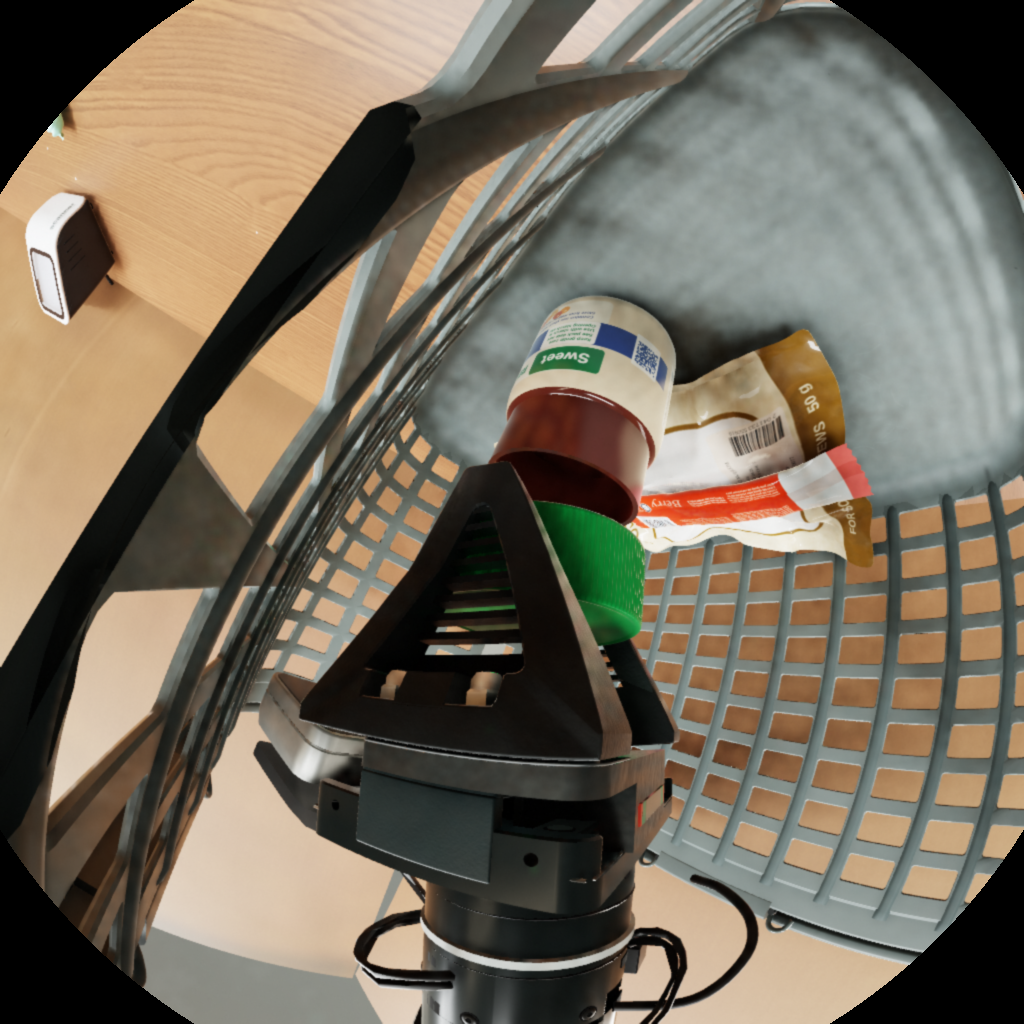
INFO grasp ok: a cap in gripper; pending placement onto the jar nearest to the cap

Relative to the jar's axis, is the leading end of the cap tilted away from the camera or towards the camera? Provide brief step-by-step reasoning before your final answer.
If it were straight, the cap would be seen about 74° from end-on
It's seen about 66° from end-on
Its tail end leans 74 - 66 = 8° towards the camera, so its leading end points away from the camera
Answer: Away
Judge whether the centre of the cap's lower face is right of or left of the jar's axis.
Right
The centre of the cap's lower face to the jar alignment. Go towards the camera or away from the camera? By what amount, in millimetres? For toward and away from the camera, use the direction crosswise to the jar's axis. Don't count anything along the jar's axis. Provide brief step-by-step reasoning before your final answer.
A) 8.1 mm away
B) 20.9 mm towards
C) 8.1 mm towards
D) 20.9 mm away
Leading end at (542, 553), jar at (560, 494)
Gap along the axis ≈ 26.1 mm
Pushed straight on, it lands at (565, 486)
Its miss has a component of 9.6 px towards the camera
Scale that way ≈ 1.19 px/mm
Offset = 9.6 / 1.19 = 8.1 mm
Answer: A
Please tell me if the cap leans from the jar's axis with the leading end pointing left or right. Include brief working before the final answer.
Leading end at (542, 553)
10 mm back along its center line: (538, 581)
If it were straight, that would be at (531, 581)
The difference has a component of 6.3 px right
At about 3.1 px/mm, that's 6.3 / 3.1 = 2.0 mm
Its tail end leans asin(2.0 / 10) = 12° that way, so its leading end points left
Answer: Left
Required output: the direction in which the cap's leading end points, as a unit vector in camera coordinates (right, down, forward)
[0.14, -0.86, 0.48]
